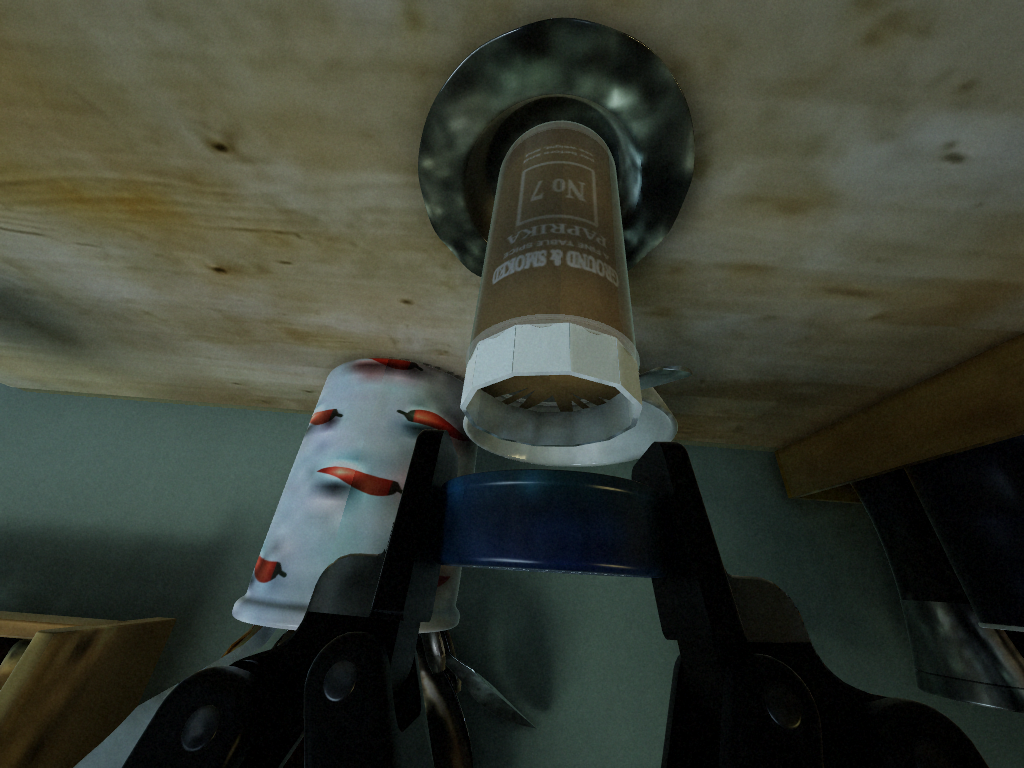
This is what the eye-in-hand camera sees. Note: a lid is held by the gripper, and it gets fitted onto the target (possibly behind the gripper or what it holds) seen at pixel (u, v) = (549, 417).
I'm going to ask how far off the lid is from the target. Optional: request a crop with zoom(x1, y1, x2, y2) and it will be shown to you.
zoom(400, 270, 770, 640)
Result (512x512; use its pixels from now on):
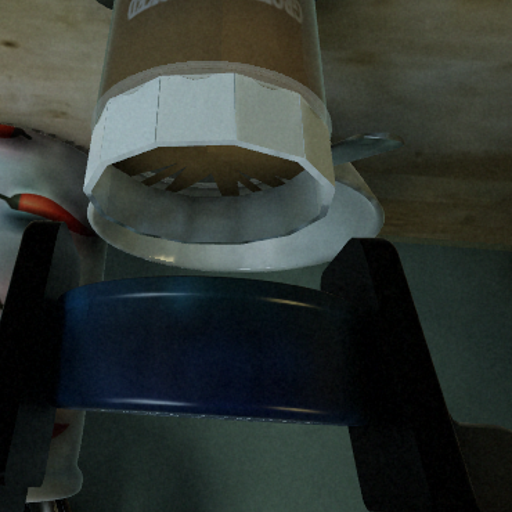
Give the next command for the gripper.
Shift the lid 6.3 mm toward the camera. Then guide it straight on.
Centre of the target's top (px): [206, 203]
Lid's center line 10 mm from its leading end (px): [202, 375]
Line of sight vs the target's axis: 66 degrees
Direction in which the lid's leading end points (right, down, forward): [0.05, -0.88, 0.48]
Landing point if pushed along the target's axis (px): [205, 216]
